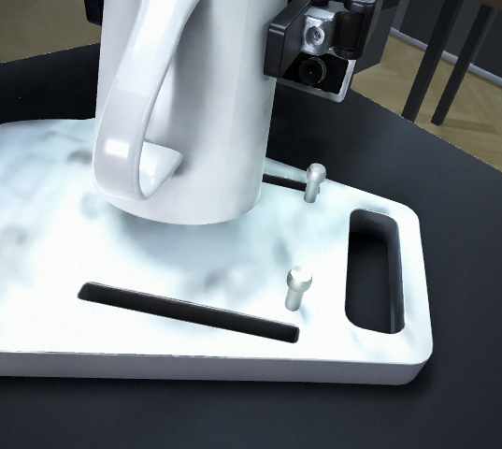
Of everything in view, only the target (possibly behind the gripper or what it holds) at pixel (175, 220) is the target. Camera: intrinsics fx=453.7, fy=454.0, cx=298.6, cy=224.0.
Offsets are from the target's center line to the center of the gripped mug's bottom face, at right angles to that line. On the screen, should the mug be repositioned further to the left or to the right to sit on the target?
It should be repositioned further to the left.
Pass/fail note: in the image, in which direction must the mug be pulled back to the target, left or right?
Left
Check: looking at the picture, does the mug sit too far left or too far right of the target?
Too far right
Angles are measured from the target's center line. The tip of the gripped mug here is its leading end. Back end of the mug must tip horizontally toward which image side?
Left
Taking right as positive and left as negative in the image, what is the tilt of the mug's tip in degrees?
-5°
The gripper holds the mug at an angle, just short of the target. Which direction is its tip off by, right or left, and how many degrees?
Left, 5 degrees
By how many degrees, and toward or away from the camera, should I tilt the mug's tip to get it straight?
12 degrees, away from the camera.
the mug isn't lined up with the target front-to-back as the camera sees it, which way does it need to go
forward, toward the camera
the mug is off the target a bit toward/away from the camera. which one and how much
away, 8 mm
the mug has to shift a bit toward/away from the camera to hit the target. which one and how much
toward, 8 mm
